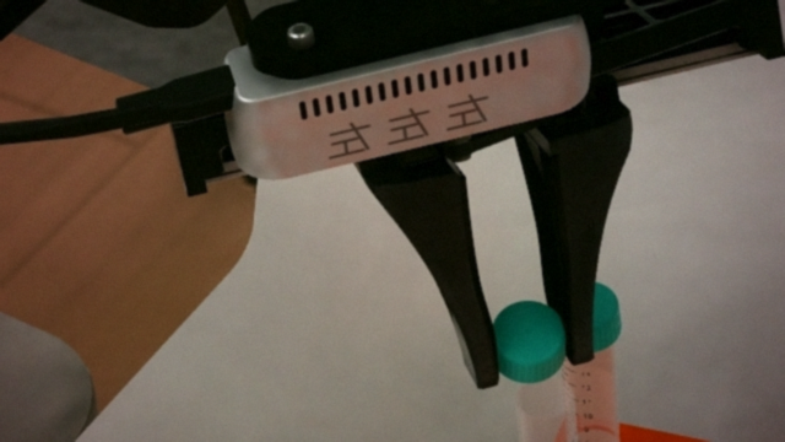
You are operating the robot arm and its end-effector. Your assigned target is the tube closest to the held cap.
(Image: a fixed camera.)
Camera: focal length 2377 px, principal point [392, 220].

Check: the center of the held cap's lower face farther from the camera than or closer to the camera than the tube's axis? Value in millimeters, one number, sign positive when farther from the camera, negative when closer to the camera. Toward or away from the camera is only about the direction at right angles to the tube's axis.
-4.3

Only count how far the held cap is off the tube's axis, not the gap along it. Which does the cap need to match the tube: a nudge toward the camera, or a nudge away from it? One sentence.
It needs a nudge away from the camera.
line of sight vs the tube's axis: 43°
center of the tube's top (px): [544, 397]

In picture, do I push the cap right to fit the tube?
Yes

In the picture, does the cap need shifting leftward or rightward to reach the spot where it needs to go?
It needs shifting rightward.
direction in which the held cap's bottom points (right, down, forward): [0.03, 0.51, 0.86]
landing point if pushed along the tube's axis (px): [533, 409]

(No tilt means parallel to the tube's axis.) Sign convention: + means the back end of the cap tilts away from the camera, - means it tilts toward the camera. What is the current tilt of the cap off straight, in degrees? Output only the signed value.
-16
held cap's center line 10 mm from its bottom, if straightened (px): [525, 324]

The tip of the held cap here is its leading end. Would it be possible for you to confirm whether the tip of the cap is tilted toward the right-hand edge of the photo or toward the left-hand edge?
It is tilted toward the left-hand edge.

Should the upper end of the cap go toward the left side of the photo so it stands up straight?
Yes
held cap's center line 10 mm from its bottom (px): [528, 332]
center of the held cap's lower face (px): [527, 349]
